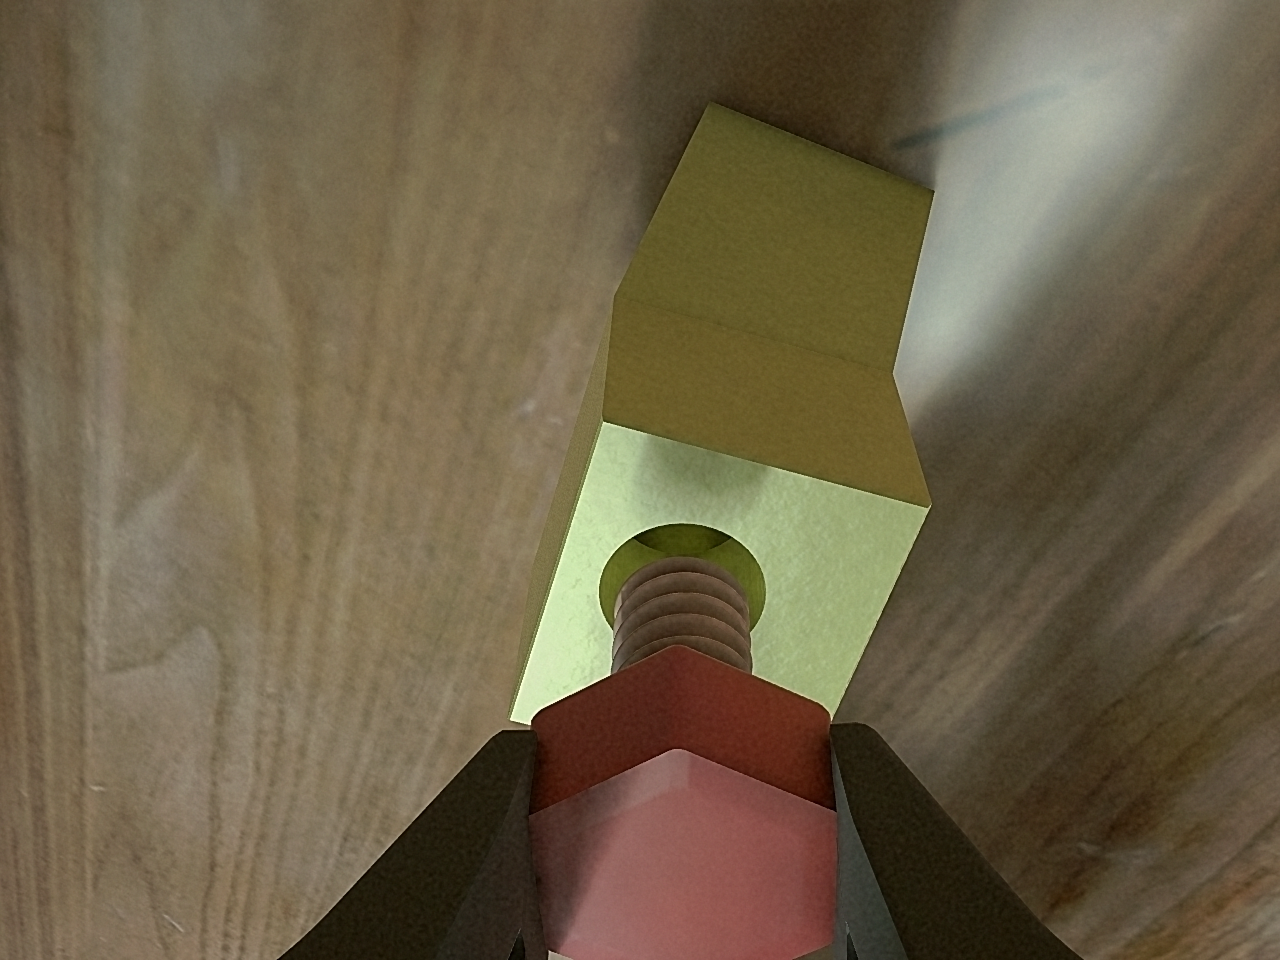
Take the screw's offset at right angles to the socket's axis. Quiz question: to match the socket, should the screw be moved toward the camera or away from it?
Away from it

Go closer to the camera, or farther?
Farther.

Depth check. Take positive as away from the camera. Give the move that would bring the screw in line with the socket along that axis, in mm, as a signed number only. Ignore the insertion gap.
+5.5
